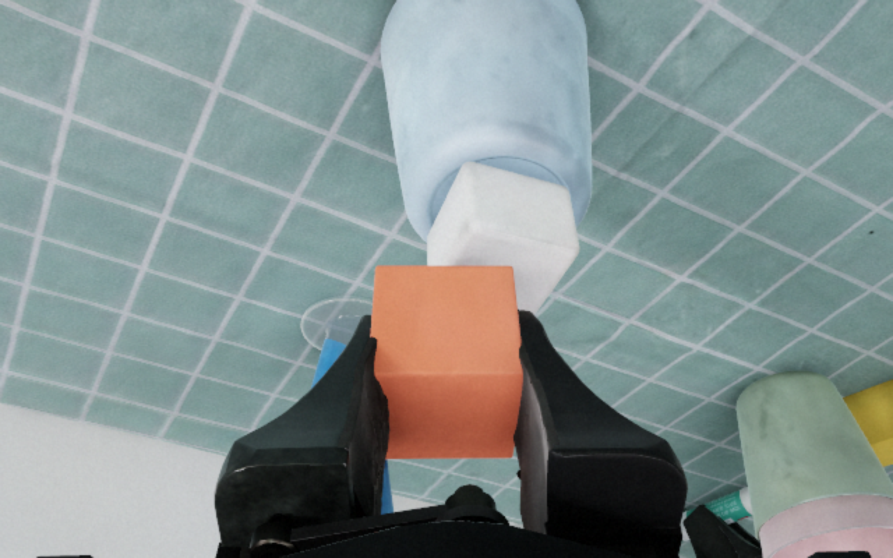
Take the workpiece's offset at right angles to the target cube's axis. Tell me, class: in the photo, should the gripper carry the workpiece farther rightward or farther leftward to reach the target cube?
It should carry it farther rightward.

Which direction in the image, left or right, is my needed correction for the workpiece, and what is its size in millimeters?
Right, 16.5 mm

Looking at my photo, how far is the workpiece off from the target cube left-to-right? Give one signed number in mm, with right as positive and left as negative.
-16.5 mm

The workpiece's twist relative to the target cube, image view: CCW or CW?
CCW

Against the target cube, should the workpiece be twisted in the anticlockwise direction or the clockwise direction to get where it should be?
clockwise

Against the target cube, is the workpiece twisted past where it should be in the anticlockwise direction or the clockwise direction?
anticlockwise

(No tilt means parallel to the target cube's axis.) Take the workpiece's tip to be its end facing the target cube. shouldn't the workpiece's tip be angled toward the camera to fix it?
yes

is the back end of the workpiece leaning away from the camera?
no

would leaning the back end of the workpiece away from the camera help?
yes
